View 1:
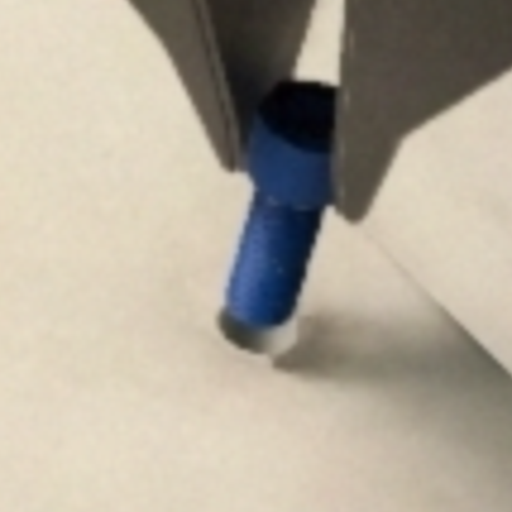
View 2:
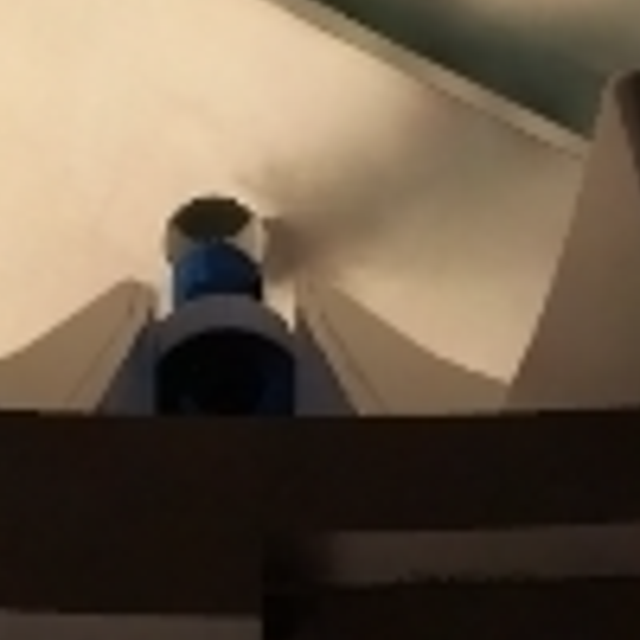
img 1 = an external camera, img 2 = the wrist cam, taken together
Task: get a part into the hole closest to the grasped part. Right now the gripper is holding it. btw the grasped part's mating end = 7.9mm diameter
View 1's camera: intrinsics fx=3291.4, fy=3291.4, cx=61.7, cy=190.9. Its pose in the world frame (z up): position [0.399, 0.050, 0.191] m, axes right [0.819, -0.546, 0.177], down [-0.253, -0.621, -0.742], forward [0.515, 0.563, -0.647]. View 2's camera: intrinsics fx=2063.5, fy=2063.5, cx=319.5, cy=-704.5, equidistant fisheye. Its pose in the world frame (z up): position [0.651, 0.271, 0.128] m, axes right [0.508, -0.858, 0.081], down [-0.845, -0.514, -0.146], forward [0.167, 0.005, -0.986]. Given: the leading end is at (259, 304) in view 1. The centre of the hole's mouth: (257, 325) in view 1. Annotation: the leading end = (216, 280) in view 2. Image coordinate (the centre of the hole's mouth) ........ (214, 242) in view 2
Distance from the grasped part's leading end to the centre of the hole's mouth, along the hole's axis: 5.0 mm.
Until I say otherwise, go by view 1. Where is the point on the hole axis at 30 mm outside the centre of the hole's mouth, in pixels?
(318, 123)
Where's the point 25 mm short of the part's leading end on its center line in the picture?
(308, 135)
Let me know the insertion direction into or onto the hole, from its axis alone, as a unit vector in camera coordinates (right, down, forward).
[-0.18, 0.74, 0.65]
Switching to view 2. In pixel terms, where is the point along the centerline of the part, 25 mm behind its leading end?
(226, 386)
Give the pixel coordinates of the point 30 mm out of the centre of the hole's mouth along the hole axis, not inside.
(227, 358)
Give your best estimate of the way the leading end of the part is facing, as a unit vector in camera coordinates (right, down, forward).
[-0.08, 0.13, 0.99]
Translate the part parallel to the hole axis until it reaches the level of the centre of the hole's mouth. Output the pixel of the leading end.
(214, 263)
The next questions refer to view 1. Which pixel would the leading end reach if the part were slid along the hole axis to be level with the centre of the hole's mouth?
(250, 336)
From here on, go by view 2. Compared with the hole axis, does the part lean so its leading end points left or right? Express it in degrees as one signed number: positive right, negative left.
0
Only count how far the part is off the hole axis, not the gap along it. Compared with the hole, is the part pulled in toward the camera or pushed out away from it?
Pushed out
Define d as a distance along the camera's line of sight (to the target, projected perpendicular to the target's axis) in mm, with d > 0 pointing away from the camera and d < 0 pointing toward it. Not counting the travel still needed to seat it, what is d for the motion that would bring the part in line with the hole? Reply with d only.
-2.1
